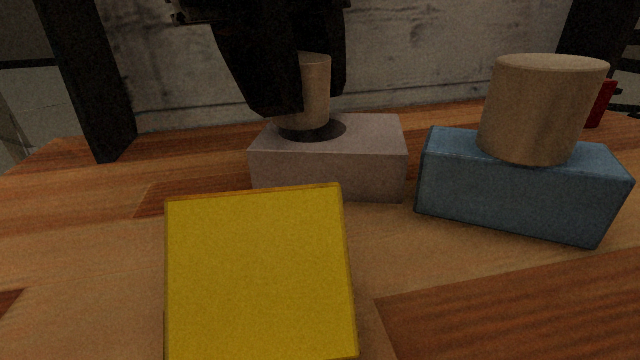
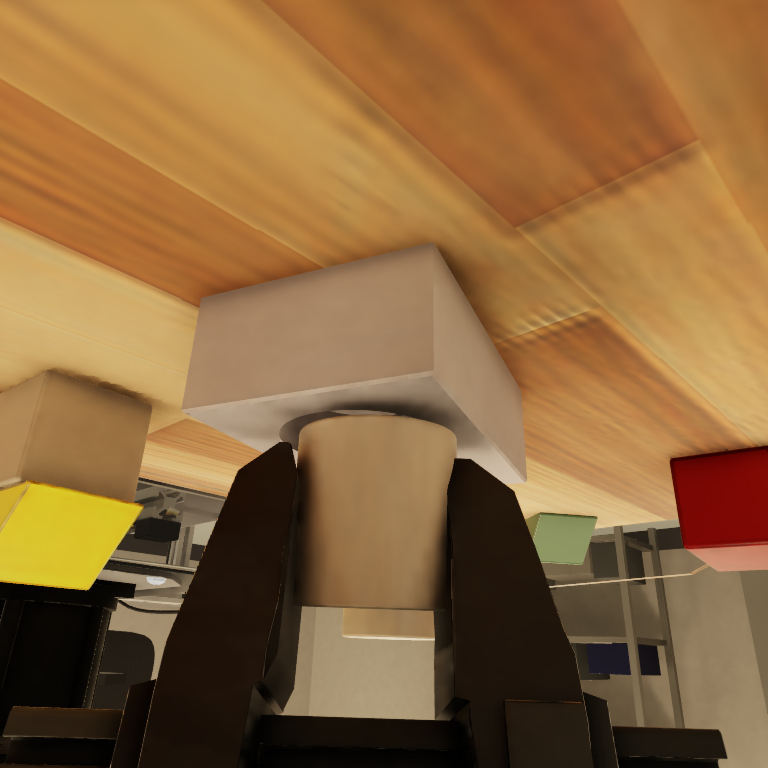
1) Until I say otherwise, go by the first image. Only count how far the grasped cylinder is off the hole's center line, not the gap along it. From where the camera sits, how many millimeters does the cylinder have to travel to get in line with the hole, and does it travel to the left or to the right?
5.5 mm, to the right

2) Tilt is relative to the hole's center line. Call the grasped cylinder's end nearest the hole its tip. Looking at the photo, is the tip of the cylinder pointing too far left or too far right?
It's pointing too far left.

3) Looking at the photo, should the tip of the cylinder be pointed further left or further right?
It should be pointed further right.

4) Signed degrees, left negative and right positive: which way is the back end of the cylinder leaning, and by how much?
+3°

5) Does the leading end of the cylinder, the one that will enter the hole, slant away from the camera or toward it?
away

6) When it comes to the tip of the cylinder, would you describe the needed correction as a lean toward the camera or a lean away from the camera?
Toward

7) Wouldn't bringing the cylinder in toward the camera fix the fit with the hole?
Yes

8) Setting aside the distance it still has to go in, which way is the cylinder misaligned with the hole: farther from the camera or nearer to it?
Farther
